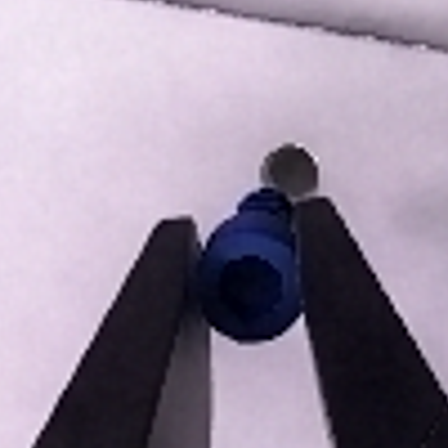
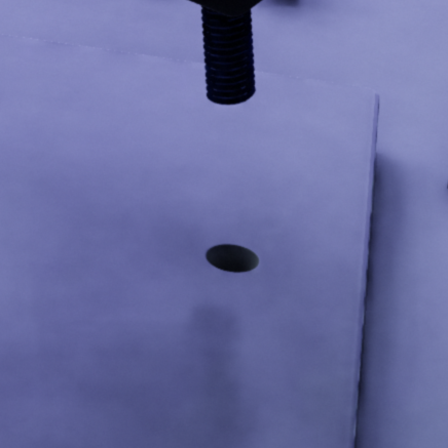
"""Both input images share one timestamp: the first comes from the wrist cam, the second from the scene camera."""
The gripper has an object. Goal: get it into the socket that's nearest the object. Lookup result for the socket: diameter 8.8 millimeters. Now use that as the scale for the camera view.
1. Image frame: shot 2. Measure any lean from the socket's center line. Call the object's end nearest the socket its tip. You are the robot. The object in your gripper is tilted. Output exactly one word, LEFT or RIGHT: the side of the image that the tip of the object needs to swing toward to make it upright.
LEFT
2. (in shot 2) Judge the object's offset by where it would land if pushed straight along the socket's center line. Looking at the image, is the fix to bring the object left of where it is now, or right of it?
The fix is to bring it right.
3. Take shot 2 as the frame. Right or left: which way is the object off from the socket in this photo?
It's off to the left.
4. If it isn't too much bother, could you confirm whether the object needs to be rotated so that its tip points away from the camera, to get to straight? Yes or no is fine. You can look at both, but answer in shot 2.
No
